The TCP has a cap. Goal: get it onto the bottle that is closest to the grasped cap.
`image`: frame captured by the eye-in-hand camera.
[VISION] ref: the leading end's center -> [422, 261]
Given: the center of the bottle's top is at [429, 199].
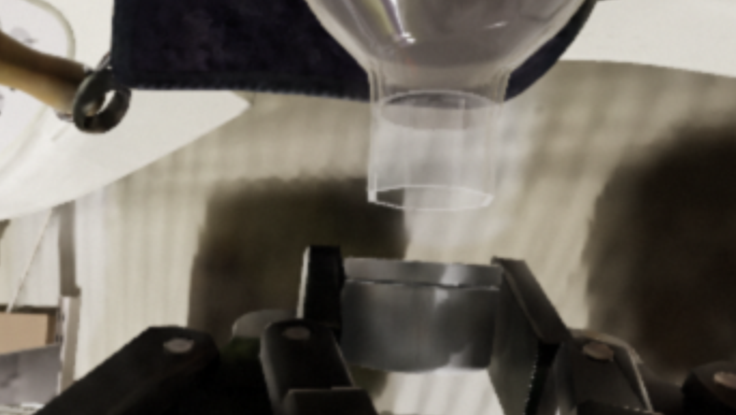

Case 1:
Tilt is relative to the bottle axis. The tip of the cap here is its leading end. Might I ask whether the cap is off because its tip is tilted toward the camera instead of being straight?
Yes
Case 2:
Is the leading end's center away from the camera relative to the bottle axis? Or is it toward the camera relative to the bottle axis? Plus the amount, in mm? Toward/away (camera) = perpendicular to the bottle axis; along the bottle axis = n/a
3 mm toward
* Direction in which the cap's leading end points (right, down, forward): [0.05, -1.00, -0.04]
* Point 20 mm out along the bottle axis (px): [424, 296]
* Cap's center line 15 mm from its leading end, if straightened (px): [418, 336]
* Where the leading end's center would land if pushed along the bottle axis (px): [425, 196]
